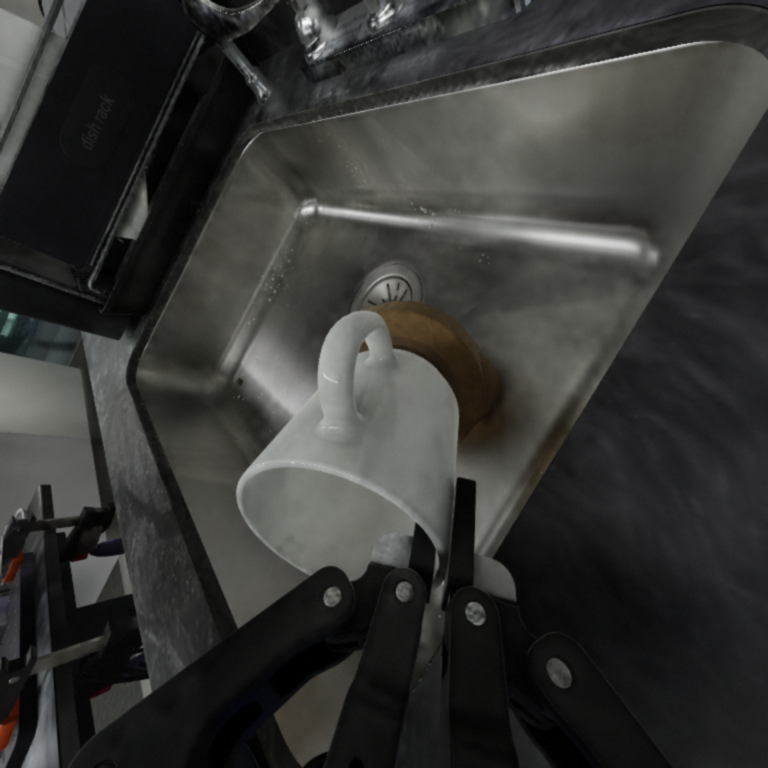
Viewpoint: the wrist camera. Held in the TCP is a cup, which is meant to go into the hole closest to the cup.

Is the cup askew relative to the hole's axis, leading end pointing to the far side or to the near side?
Near side
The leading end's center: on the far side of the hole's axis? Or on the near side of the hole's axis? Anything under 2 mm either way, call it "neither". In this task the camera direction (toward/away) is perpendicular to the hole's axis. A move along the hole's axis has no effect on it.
Near side
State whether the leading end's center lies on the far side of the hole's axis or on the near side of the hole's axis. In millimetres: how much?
Near side, 18 mm
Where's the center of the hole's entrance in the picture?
[395, 394]
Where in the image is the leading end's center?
[395, 396]
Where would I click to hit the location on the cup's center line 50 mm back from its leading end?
[369, 458]
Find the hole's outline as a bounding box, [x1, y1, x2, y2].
[347, 344, 448, 436]
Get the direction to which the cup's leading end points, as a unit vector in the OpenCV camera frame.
[0.27, -0.54, 0.80]
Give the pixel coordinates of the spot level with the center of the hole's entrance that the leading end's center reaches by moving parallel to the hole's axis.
[405, 373]
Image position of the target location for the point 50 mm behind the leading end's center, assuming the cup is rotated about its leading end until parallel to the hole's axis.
[372, 450]
